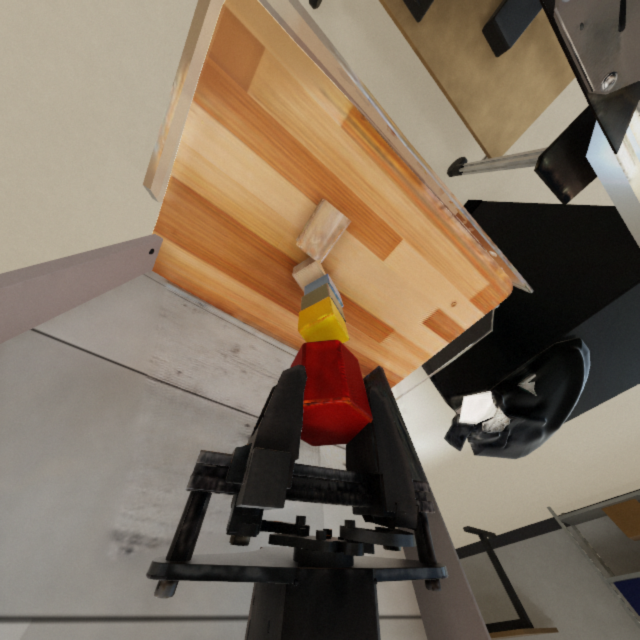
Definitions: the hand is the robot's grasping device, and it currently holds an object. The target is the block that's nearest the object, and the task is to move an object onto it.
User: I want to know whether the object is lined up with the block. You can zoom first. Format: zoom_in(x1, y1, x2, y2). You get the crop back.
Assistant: zoom_in(250, 290, 410, 450)
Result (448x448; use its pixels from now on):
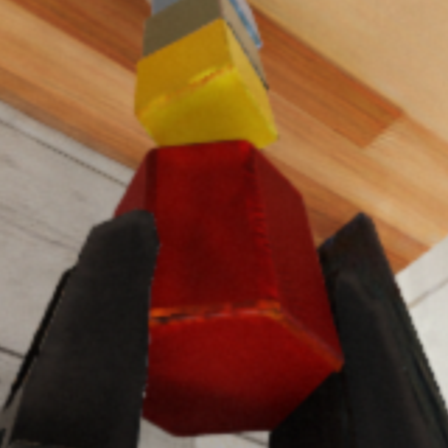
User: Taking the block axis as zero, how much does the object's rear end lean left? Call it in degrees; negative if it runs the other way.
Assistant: 2
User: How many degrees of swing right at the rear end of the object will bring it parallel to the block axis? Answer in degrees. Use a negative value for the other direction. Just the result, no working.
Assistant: 2
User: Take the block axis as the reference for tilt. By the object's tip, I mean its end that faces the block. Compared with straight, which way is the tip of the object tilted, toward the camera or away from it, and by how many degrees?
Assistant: Toward the camera, 3°
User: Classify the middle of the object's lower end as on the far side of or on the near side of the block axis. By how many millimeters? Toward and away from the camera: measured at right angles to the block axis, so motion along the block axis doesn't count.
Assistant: Far side, 2.0 mm
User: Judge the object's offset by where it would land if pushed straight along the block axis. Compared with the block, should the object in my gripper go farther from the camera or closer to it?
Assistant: It should go closer to the camera.
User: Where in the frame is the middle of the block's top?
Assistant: (208, 129)
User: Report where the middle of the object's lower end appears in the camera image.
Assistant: (207, 204)
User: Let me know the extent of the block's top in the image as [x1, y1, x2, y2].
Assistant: [131, 64, 280, 186]
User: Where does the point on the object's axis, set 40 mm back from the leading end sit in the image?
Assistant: (218, 377)
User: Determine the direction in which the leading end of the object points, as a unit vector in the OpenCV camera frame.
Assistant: [-0.03, -0.56, 0.83]
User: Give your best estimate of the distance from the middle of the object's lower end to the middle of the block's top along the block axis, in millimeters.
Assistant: 26.2 mm
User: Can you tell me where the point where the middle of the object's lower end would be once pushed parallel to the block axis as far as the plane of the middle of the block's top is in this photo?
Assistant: (201, 136)
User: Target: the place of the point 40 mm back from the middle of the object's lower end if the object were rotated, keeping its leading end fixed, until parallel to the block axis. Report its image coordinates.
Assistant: (224, 370)
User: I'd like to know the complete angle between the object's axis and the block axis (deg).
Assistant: 3 degrees
